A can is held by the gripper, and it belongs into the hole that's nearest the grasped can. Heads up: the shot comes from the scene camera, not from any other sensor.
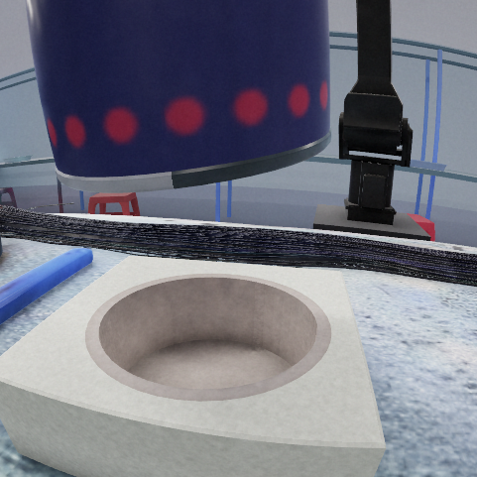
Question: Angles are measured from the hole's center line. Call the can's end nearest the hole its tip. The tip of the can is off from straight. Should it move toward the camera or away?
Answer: toward

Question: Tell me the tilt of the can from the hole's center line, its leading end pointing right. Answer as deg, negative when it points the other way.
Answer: 7

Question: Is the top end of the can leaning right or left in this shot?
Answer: Left.

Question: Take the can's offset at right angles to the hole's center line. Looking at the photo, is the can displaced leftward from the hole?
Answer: Yes

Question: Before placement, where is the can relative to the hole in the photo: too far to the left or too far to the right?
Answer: It's too far to the left.

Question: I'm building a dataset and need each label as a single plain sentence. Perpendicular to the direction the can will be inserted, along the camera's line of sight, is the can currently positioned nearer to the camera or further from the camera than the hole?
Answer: It is positioned nearer to the camera.

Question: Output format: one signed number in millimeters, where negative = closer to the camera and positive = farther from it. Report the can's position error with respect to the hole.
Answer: -7

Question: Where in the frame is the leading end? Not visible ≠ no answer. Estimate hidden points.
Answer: (192, 141)

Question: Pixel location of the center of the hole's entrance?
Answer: (207, 318)

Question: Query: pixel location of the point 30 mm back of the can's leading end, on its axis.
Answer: (179, 21)

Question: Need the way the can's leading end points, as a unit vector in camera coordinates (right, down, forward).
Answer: [0.06, 0.82, 0.57]

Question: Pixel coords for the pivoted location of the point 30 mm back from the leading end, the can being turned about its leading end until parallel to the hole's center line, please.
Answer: (195, 26)

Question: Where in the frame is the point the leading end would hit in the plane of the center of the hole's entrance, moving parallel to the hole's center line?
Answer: (196, 330)
